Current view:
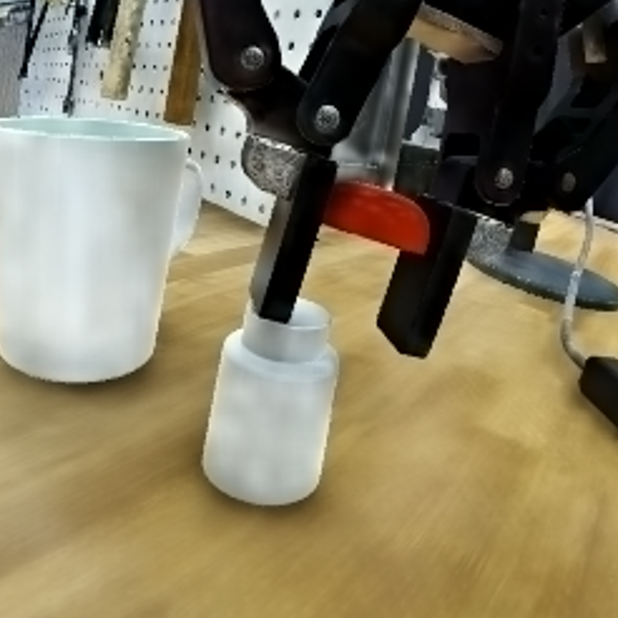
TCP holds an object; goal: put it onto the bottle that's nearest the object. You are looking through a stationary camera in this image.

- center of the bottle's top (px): (289, 309)
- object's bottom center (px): (365, 236)
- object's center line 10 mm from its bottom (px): (377, 196)
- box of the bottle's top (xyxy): [247, 293, 331, 327]
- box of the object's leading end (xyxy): [305, 218, 424, 255]
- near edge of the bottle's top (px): (284, 325)
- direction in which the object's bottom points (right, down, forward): [-0.28, 0.94, 0.20]
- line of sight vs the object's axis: 89°
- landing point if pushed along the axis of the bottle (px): (346, 322)
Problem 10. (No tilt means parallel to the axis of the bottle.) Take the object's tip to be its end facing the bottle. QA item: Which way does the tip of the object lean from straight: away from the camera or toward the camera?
The tip leans 10° toward the camera.
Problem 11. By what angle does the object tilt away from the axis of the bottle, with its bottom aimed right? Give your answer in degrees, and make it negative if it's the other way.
-6
